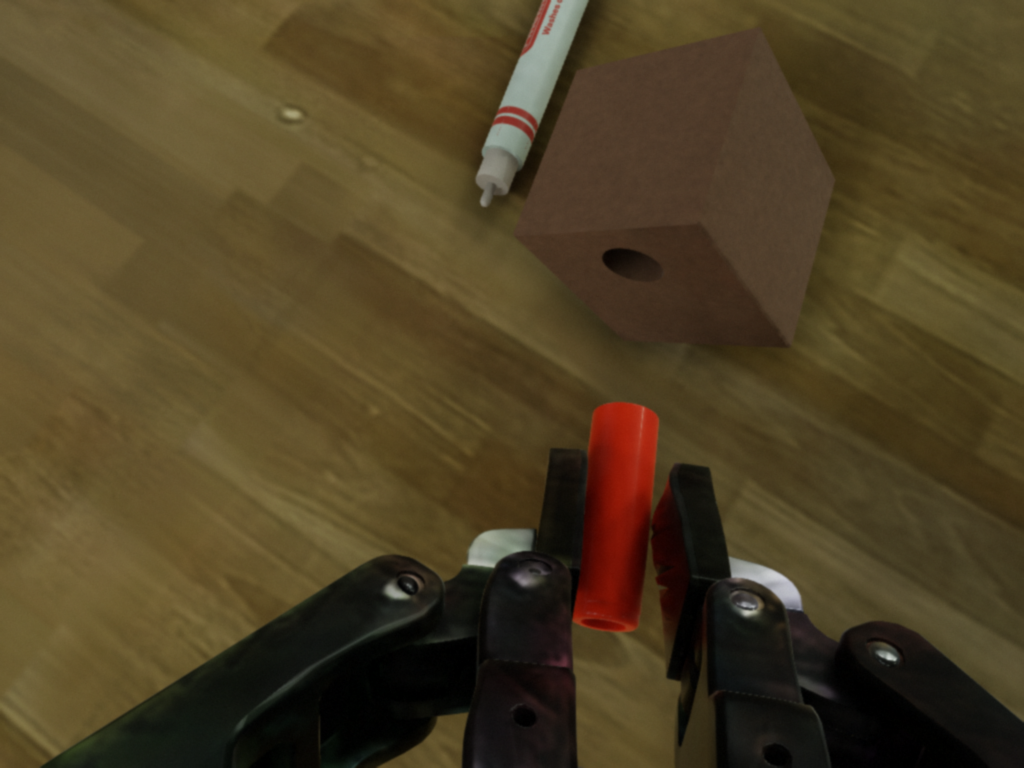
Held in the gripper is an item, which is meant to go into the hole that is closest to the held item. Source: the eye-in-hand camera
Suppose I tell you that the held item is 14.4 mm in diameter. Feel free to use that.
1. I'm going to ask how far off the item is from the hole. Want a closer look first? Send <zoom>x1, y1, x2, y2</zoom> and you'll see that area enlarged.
<zoom>350, 140, 960, 750</zoom>
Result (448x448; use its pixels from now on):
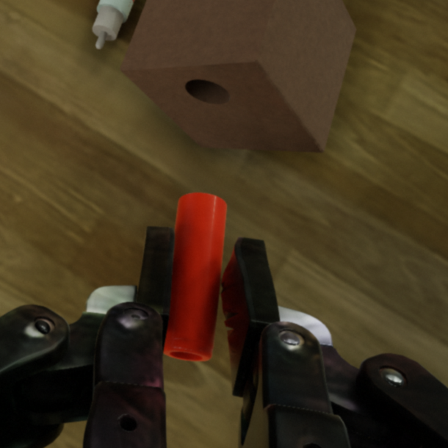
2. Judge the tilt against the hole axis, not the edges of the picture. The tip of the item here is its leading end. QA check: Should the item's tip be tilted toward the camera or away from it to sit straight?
The tip should be tilted 10° toward the camera.
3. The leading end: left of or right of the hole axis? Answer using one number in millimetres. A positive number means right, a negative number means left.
9.2
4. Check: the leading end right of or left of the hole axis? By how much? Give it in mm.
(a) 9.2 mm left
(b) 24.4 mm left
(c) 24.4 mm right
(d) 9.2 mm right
d
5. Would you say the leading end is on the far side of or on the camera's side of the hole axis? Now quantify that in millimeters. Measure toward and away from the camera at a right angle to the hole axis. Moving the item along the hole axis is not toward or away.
camera's side, 3.8 mm
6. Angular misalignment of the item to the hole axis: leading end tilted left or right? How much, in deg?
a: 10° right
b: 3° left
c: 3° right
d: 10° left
d
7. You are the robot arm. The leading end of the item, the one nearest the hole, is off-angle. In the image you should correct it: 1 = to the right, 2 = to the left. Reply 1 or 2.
1
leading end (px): x=202, y=203
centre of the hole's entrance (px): x=207, y=92
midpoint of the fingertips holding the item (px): x=195, y=260
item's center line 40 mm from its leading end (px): x=188, y=337
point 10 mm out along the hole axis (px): x=198, y=119
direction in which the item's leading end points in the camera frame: [0.16, -0.88, 0.45]
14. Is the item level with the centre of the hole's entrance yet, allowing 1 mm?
no
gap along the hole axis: 37.3 mm
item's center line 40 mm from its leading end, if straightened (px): x=160, y=334
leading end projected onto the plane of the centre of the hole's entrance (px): x=237, y=95
